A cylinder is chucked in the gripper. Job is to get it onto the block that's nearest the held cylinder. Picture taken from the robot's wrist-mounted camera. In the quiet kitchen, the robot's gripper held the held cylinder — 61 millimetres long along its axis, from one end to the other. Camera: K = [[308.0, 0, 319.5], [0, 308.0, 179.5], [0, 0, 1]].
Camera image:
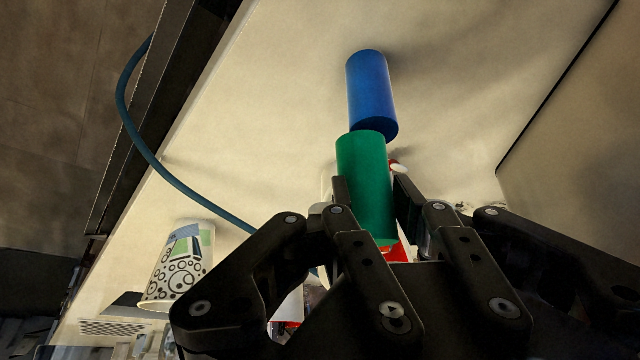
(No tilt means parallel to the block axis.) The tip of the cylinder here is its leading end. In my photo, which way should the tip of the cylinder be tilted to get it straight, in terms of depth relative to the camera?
Away from the camera

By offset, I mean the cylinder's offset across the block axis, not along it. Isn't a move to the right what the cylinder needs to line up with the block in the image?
Yes

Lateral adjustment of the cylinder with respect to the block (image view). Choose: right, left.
Right

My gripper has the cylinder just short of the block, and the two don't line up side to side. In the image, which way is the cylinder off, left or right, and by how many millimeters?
Left, 8.8 mm
